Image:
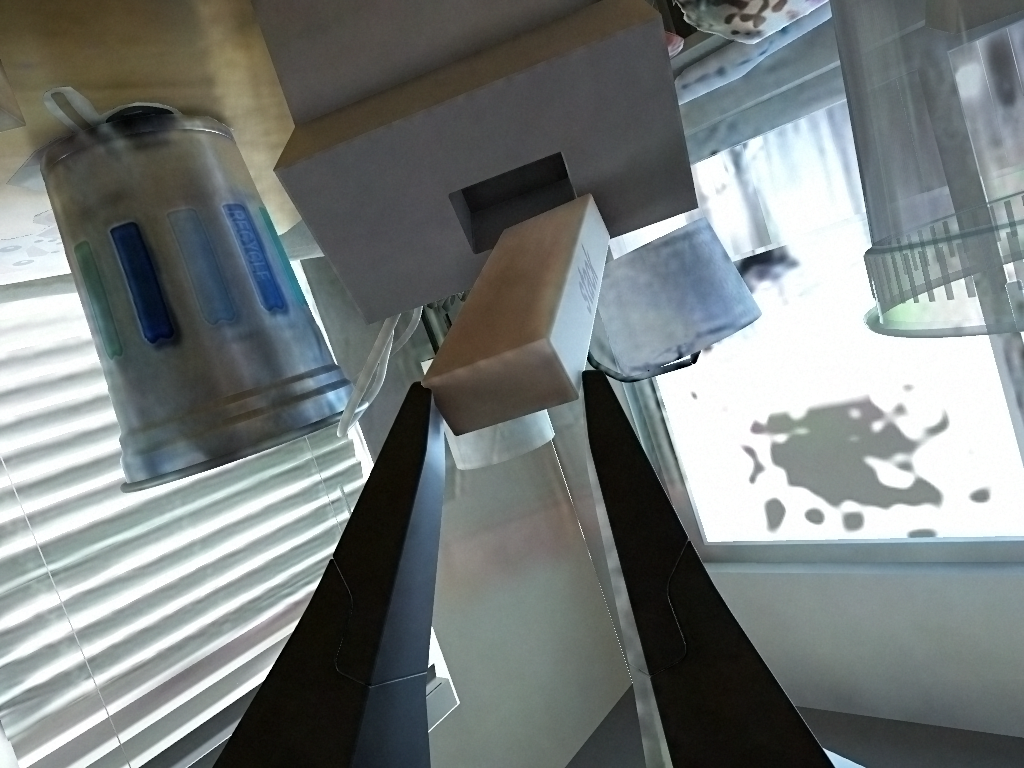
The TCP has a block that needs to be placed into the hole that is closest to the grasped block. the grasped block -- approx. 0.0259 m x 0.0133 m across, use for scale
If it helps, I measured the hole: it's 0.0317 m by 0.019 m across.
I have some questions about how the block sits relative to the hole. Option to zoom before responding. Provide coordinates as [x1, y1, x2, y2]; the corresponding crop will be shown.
[350, 20, 820, 490]
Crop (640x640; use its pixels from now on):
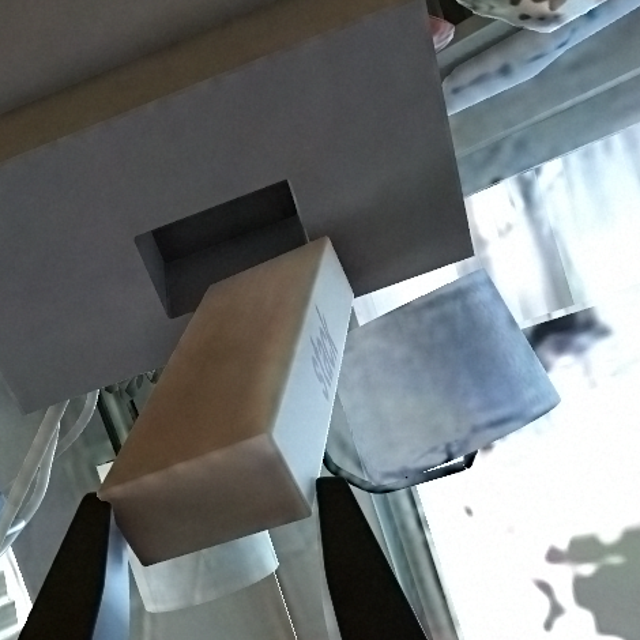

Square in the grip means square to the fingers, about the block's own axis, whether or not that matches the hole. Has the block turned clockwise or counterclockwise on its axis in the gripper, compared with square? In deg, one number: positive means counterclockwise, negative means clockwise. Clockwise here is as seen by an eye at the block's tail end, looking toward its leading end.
+22

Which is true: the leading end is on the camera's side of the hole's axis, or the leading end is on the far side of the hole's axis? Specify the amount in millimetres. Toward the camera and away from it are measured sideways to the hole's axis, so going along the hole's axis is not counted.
8.7 mm to the far side

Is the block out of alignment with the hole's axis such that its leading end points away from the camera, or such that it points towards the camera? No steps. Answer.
away

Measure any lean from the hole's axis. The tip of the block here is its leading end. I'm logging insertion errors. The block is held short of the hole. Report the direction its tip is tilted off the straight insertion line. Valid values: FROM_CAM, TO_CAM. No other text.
FROM_CAM

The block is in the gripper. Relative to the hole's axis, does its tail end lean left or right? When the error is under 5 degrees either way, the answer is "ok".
left

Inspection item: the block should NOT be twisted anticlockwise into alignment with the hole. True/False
True

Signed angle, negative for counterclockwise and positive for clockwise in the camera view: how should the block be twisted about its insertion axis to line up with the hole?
8°

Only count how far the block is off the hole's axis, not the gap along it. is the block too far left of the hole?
no

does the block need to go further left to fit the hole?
yes
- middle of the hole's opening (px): (226, 252)
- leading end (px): (280, 290)
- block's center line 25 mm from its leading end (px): (261, 343)
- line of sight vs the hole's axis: 25 degrees
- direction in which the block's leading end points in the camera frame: [0.19, -0.55, 0.82]
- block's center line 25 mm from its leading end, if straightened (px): (299, 355)
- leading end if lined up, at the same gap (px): (228, 262)
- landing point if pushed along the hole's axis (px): (278, 280)
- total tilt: 16 degrees
